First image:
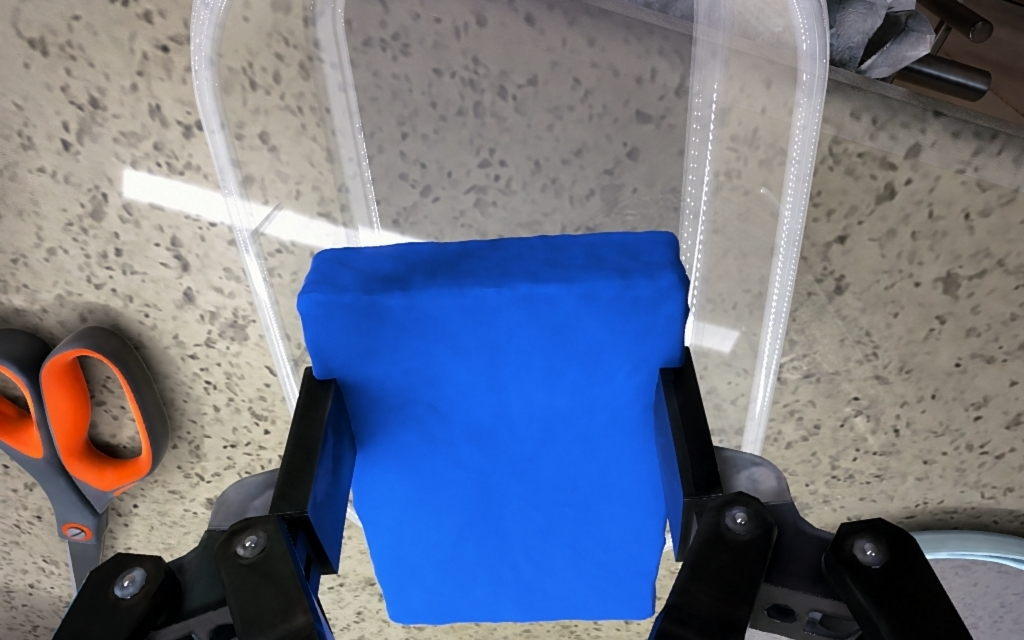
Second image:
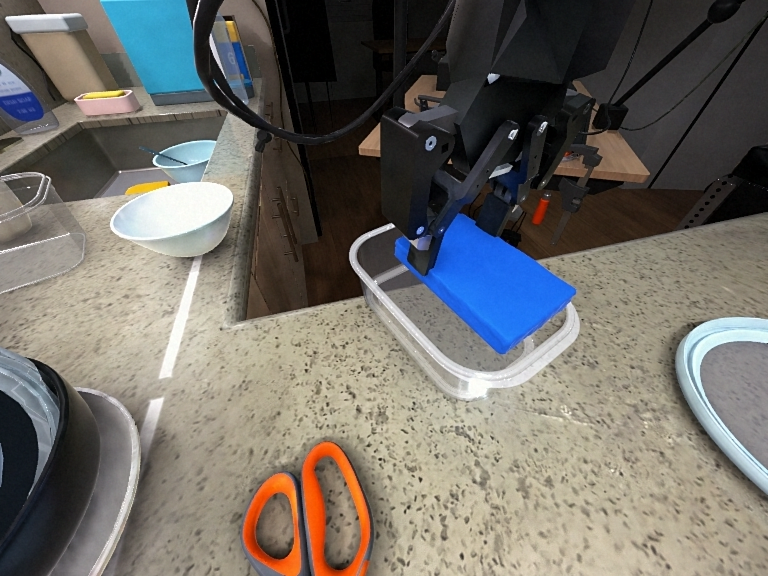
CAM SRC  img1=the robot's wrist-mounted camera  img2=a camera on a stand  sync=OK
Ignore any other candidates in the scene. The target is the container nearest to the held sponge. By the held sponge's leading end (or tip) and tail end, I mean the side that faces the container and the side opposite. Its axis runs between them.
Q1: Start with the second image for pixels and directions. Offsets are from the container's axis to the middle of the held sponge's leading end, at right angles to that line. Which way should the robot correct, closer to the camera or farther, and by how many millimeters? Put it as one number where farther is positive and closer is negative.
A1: +16.7 mm
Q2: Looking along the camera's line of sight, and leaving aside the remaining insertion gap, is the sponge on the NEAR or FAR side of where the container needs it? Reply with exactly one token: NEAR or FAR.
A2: NEAR
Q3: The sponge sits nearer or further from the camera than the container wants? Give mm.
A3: Nearer, 16.7 mm.
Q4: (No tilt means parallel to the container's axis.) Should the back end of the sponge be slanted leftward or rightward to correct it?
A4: It should be slanted leftward.
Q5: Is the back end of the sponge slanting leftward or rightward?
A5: It slants rightward.
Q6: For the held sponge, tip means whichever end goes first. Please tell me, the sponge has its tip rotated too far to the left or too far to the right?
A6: Too far to the left.
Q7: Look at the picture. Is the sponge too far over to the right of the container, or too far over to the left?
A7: right
